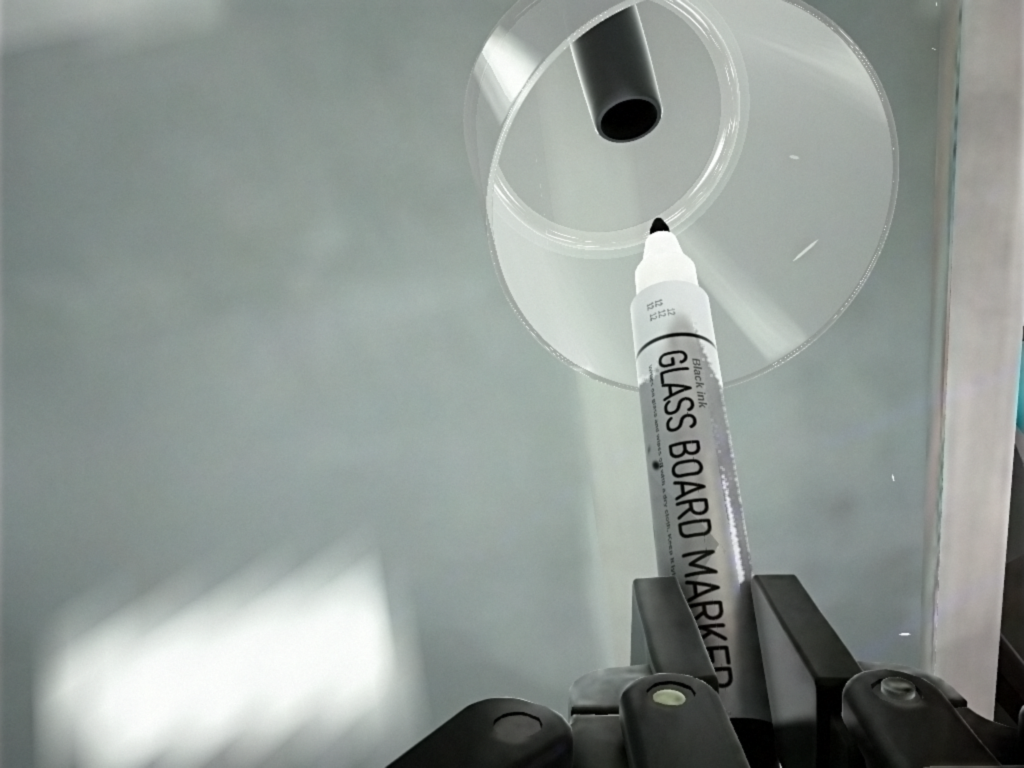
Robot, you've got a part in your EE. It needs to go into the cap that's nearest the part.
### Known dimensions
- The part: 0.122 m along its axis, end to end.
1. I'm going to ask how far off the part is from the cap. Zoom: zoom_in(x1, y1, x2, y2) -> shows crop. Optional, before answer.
zoom_in(440, 70, 780, 410)
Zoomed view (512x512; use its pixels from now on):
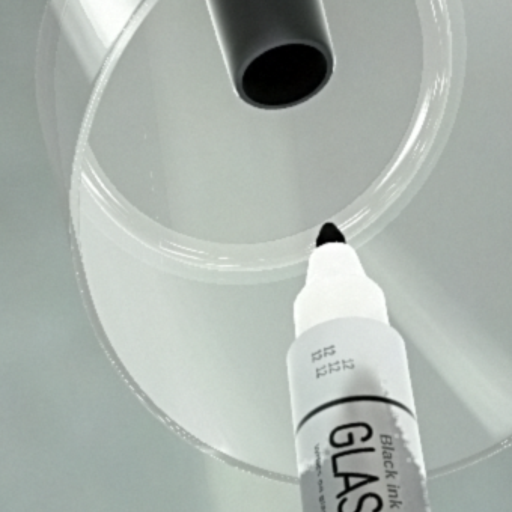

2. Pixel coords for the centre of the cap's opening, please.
(284, 75)

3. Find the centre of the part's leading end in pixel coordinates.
(328, 225)

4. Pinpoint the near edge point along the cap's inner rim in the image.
(276, 46)

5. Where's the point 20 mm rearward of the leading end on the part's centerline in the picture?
(342, 331)

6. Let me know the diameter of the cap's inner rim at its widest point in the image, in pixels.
89

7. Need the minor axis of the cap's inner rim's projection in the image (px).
58

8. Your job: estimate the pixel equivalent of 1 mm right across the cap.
6.6

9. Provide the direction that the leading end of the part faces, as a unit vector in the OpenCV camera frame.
[-0.01, -0.81, 0.58]

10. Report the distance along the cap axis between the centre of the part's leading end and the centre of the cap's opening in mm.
32 mm

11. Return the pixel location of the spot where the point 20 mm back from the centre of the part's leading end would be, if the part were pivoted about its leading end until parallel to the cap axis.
(360, 341)

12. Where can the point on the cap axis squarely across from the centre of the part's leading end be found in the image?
(329, 238)

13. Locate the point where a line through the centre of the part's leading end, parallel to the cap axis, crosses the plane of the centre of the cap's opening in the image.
(282, 60)

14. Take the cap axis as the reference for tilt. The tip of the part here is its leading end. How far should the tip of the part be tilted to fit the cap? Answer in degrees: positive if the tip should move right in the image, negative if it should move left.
-5.7°

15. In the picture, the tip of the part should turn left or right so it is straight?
left

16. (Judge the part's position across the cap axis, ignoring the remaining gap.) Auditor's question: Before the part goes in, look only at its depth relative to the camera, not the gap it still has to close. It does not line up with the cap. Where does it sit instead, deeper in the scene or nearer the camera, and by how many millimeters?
Nearer the camera, 3 mm

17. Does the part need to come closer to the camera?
No.

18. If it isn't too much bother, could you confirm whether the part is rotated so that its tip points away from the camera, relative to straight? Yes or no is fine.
Yes

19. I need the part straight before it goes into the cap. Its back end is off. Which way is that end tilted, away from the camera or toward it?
Toward the camera.

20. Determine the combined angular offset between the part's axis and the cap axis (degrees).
10.8
